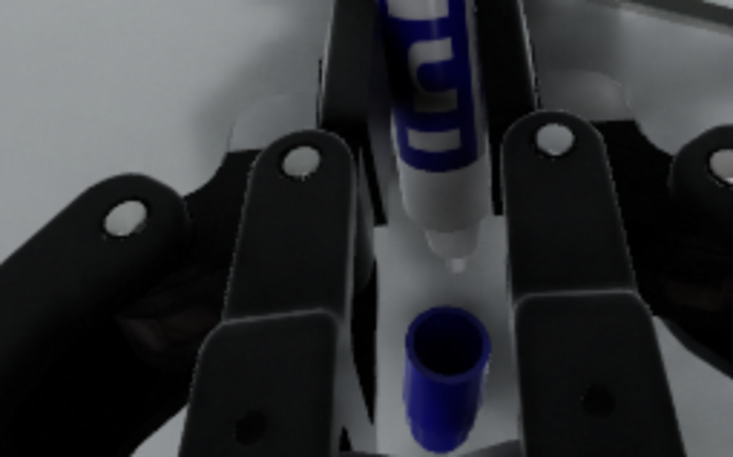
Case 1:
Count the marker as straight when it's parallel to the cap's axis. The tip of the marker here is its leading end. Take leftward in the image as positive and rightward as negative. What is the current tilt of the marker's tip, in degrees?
-9°
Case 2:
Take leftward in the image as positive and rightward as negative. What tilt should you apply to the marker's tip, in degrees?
9°
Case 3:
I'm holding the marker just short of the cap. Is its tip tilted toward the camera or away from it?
Away from the camera.
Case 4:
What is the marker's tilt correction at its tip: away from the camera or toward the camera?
The tip needs 3° toward the camera.
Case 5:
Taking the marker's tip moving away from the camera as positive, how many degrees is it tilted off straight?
3°
